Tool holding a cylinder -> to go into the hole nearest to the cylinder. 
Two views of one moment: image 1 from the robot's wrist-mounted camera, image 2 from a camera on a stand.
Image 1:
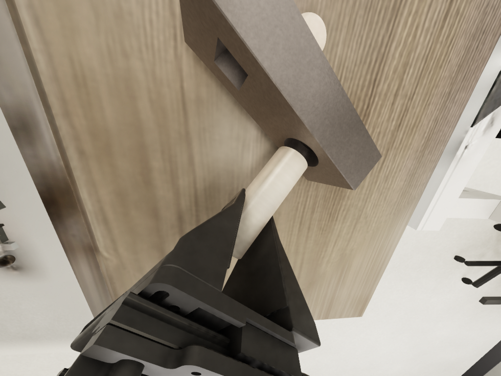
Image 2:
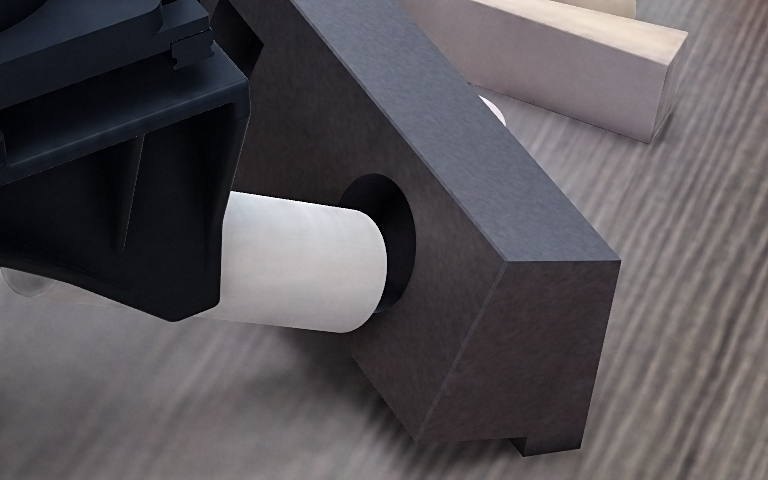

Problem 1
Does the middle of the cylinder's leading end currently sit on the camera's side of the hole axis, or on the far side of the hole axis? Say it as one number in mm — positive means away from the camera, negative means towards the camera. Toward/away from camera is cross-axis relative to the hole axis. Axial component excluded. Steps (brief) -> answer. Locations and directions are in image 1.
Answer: Image 1: leading end at (292, 158), hole at (300, 153)
Image 2: leading end at (346, 271), hole at (372, 243)
Let g be the gap along the axis, d the offset away from image 1's camera, and s the offset to the right in image 1
s ≈ -2.1 mm
In image 1 it looks 7.7 mm out along the axis: 0.91 g + 0.41 d = 7.7
In image 2 it looks 6.6 mm across the axis (down is positive): 0.98 d + 0.21 s = 6.6
Solving: g = 5.2 mm, d = 7.2 mm
Final answer: 7.2

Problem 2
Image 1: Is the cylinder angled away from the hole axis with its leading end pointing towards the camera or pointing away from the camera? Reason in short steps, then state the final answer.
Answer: If it were straight, the cylinder would be seen about 69° from end-on
It's seen about 62° from end-on
Its rear end leans 69 - 62 = 7° towards the camera, so its leading end points away from the camera
Final answer: away

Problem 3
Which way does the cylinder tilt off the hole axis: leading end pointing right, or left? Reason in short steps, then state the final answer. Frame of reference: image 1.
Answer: Leading end at (292, 158)
50 mm back along its center line: (256, 205)
If it were straight, that would be at (254, 203)
The difference has a component of 2.7 px right
At about 1.23 px/mm, that's 2.7 / 1.23 = 2.2 mm
Its rear end leans asin(2.2 / 50) = 3° that way, so its leading end points left
Final answer: left
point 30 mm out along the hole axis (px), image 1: (276, 181)
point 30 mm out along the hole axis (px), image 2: (268, 243)
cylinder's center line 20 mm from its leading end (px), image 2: (280, 262)
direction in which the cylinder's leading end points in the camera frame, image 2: [0.74, 0.11, 0.66]
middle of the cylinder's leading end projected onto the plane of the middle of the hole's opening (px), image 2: (363, 271)
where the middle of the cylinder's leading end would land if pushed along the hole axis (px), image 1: (295, 154)
